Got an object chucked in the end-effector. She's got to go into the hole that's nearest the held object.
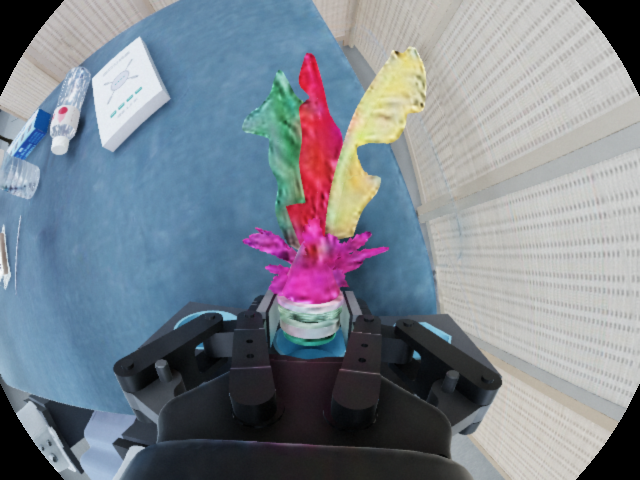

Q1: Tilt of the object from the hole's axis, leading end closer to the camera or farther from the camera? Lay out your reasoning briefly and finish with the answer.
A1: Leading end at (309,332)
50 mm back along its center line: (311,258)
If it were straight, that would be at (311,259)
The difference has a component of 1.7 px farther from the camera
At about 0.48 px/mm, that's 1.7 / 0.48 = 3.5 mm
Its rear end leans asin(3.5 / 50) = 4° that way, so its leading end points closer to the camera
Final answer: Closer
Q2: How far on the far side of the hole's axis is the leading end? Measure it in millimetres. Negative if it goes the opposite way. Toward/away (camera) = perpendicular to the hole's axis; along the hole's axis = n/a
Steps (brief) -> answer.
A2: Leading end at (309,332), hole at (312,339)
Gap along the axis ≈ 3.4 mm
Pushed straight in, it lands at (309,336)
Its miss has a component of 3.0 px farther from the camera
Scale that way ≈ 0.85 px/mm
Offset = 3.0 / 0.85 = 3.5 mm
Final answer: +3.5
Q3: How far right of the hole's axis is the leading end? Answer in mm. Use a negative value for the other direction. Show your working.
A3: Leading end at (309,332), hole at (312,339)
Gap along the axis ≈ 3.4 mm
Pushed straight in, it lands at (309,336)
Its miss has a component of 3.1 px left
Scale that way ≈ 1.53 px/mm
Offset = 3.1 / 1.53 = 2.0 mm
Final answer: -2.0
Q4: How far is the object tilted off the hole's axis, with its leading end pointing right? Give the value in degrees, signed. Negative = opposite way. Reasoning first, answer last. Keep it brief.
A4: Leading end at (309,332)
50 mm back along its center line: (311,258)
If it were straight, that would be at (311,259)
The difference has a component of 0.2 px left
At about 1.7 px/mm, that's 0.2 / 1.7 = 0.1 mm
Its rear end leans asin(0.1 / 50) = 0° that way
Final answer: 0
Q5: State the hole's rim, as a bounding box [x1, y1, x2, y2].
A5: [276, 321, 348, 362]
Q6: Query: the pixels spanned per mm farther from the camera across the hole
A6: 0.9
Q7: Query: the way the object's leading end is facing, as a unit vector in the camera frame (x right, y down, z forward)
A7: [-0.04, 0.99, 0.14]
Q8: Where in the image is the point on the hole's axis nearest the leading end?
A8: (312,335)
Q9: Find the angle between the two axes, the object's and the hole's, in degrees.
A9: 4
